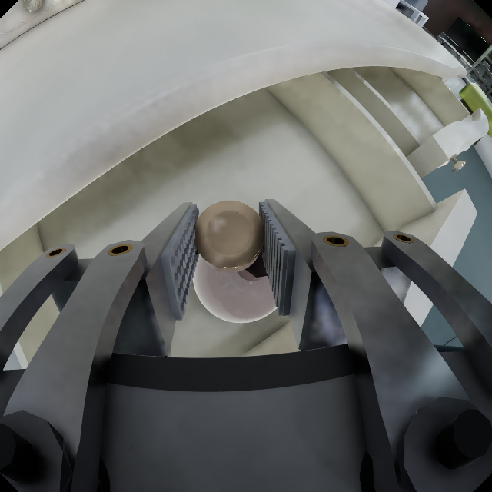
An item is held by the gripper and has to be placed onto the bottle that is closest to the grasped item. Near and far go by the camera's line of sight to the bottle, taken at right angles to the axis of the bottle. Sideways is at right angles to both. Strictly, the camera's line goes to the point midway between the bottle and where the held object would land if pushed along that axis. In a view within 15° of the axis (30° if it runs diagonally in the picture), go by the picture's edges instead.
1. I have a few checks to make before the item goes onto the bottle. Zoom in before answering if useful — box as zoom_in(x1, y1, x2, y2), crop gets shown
zoom_in(130, 190, 300, 360)
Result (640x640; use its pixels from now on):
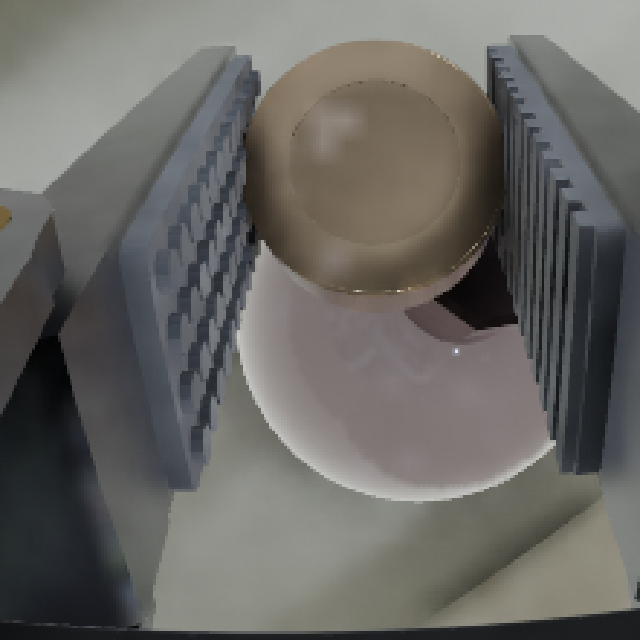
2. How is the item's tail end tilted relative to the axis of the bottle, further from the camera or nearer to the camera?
nearer
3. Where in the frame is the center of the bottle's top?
(495, 239)
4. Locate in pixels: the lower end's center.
(377, 194)
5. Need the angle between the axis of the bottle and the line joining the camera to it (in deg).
17°
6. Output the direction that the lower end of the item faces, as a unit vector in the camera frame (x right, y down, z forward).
[-0.04, 0.23, 0.97]
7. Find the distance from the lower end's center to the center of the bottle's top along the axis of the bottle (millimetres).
4 mm
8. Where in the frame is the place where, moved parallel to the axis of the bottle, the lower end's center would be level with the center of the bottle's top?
(375, 203)
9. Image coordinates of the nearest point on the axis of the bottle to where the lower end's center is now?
(502, 232)
